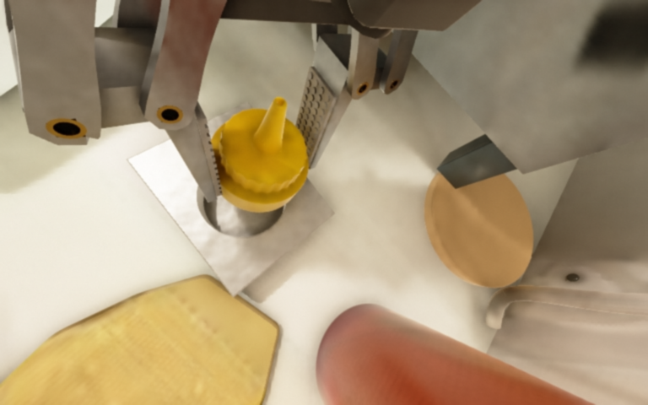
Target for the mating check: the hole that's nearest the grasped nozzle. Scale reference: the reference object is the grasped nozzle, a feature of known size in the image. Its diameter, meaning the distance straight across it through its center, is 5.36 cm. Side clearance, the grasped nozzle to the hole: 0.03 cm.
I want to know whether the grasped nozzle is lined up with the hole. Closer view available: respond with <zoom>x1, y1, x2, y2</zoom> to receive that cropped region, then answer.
<zoom>130, 40, 340, 250</zoom>
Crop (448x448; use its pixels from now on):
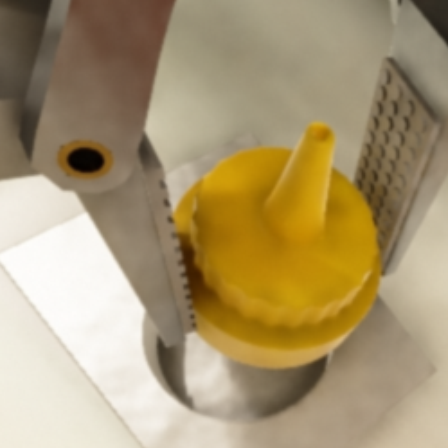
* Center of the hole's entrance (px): (243, 329)
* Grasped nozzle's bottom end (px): (274, 281)
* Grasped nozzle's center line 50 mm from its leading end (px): (306, 182)
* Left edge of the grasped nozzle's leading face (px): (172, 285)
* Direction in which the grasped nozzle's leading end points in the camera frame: [-0.40, 0.27, 0.88]
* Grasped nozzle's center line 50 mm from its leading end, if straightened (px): (270, 191)
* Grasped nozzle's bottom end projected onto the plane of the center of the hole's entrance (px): (274, 288)
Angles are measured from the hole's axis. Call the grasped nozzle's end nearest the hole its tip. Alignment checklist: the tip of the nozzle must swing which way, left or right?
right
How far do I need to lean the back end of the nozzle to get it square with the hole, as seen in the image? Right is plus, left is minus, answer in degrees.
-8°
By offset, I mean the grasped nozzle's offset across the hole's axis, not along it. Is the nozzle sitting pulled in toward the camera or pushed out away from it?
Pushed out away from the camera, 11.9 mm.
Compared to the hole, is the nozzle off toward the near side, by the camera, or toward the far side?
Toward the far side, 11.9 mm.
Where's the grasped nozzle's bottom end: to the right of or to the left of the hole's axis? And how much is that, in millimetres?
Right, 10.6 mm
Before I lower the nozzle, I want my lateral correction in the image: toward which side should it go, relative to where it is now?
The left.
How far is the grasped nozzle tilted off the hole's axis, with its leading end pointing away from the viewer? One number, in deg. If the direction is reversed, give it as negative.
-3
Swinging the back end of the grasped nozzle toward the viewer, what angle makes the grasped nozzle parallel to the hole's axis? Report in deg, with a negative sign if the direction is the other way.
3
